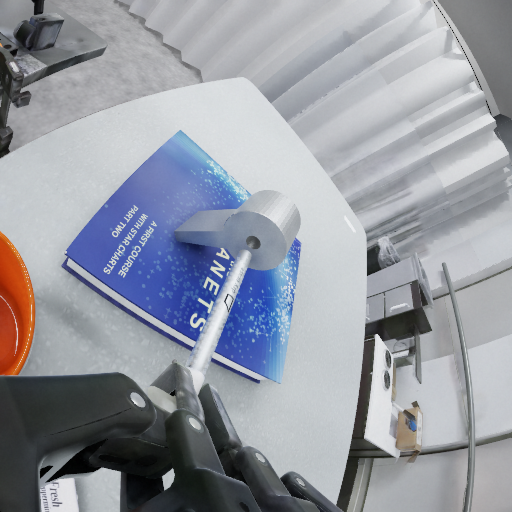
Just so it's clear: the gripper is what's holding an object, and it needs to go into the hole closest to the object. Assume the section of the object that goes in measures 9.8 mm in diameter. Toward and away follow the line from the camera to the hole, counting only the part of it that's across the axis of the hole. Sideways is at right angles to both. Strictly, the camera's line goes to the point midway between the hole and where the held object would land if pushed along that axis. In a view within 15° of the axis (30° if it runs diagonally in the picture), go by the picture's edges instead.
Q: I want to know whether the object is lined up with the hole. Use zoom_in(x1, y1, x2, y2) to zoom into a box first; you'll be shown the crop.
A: zoom_in(180, 200, 280, 300)
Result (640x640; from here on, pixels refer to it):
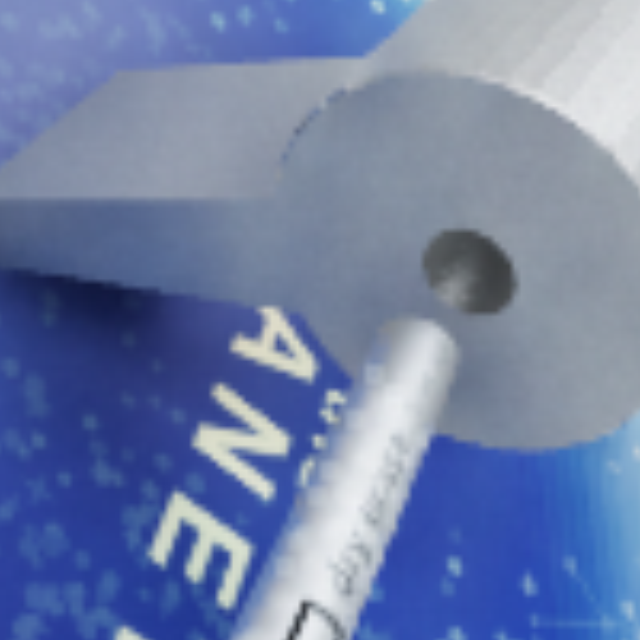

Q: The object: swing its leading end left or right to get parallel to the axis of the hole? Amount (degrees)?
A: right, 7°

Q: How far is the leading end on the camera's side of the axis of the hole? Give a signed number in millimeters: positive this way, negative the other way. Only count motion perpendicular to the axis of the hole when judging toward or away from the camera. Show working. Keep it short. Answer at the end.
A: Leading end at [416, 351], hole at [469, 272]
Gap along the axis ≈ 15.6 mm
Pushed straight in, it lands at [470, 277]
Its miss has a component of 3.3 px away from the camera
Scale that way ≈ 6.57 px/mm
Offset = 3.3 / 6.57 = 0.5 mm
Answer: -0.5

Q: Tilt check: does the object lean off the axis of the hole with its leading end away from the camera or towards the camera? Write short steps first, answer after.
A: If it were straight, the object would be seen about 43° from end-on
It's seen about 36° from end-on
Its back end leans 43 - 36 = 7° towards the camera, so its leading end points away from the camera
Answer: away

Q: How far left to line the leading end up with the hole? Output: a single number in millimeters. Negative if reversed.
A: 0.5

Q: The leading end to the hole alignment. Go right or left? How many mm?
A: left, 0.5 mm
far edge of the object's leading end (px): [396, 380]
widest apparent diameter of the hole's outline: 101 px
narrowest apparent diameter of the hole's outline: 77 px
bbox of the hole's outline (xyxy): [423, 229, 516, 315]
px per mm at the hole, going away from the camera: 6.6
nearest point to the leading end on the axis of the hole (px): [415, 346]
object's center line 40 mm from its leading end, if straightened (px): [245, 587]
